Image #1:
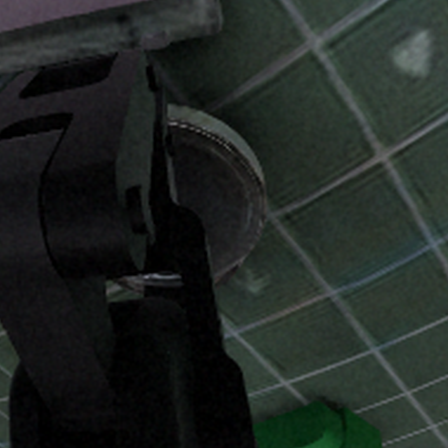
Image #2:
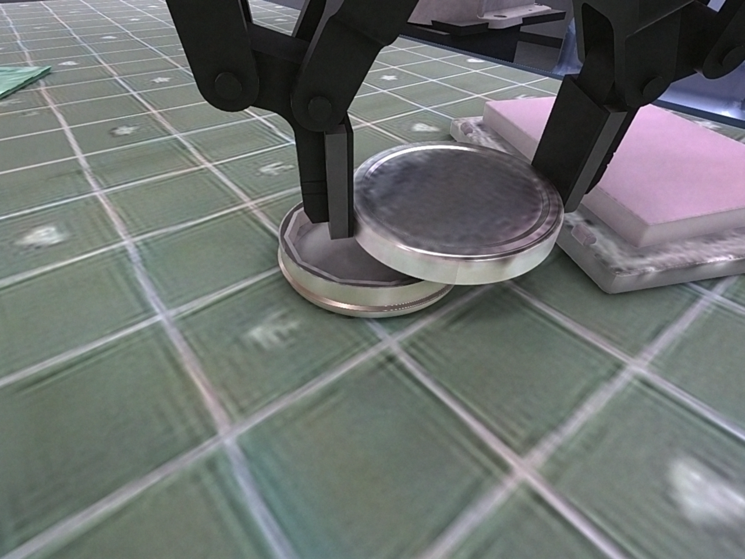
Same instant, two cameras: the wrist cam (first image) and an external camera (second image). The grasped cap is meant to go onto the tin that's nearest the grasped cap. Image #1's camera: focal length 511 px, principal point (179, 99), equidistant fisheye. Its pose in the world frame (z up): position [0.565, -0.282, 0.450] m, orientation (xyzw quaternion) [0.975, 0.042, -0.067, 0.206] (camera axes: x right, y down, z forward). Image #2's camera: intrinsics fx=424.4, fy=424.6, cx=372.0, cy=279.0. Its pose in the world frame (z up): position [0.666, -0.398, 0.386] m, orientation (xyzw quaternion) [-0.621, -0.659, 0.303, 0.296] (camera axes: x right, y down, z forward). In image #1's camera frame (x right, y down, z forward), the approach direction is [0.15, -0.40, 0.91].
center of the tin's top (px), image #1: (159, 239)
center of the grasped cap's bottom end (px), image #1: (162, 196)
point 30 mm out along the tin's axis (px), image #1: (142, 296)
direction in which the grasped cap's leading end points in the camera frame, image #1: [0.07, -0.40, 0.91]
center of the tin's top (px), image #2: (372, 227)
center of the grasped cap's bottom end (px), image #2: (449, 212)
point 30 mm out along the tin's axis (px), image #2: (374, 142)
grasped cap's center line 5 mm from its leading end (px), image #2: (451, 200)
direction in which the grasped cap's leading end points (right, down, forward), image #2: [-0.01, 0.72, 0.70]
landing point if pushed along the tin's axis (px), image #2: (446, 233)
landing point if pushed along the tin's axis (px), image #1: (166, 183)

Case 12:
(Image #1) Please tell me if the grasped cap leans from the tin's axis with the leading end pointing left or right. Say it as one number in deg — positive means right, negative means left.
-4

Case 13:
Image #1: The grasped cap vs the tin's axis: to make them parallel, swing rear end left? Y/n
yes

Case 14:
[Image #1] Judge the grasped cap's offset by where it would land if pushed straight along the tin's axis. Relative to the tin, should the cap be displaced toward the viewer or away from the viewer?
Away from the viewer

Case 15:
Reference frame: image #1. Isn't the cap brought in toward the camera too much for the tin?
Yes
